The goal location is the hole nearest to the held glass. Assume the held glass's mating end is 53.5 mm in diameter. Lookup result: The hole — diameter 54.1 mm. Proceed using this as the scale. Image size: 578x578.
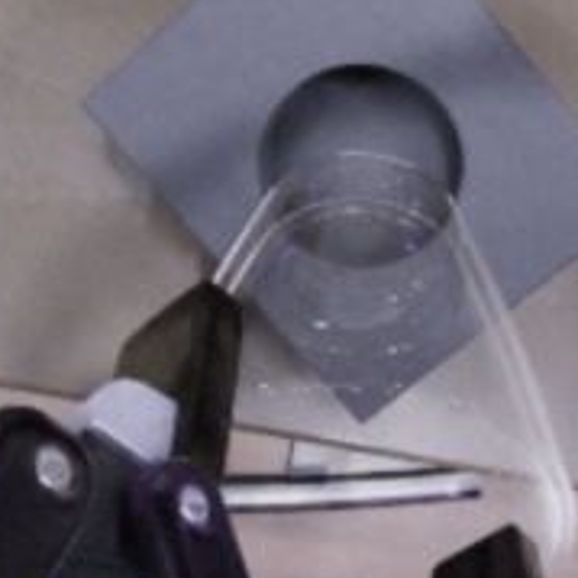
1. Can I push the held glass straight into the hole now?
Not yet. Swing the held glass's tail end 3 degrees left and 27 degrees up in the image, pivoting on its leading end. Move the held glass 2.0 mm left and 9.4 mm up in the image. Then push it straight in.
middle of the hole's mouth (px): (360, 167)
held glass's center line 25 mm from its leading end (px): (355, 307)
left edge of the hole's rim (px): (257, 166)
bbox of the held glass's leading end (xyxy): [261, 149, 455, 300]
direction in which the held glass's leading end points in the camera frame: [0.01, -0.59, 0.81]
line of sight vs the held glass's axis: 41 degrees
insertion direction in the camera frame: [0.07, -0.15, 0.99]

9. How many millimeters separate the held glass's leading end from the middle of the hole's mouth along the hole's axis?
Unclear when looking along the axis: roughly 19 to 43 mm. A look from the side would settle it.
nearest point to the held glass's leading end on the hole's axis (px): (349, 188)
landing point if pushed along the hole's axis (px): (367, 203)
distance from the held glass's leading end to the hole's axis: 9.6 mm
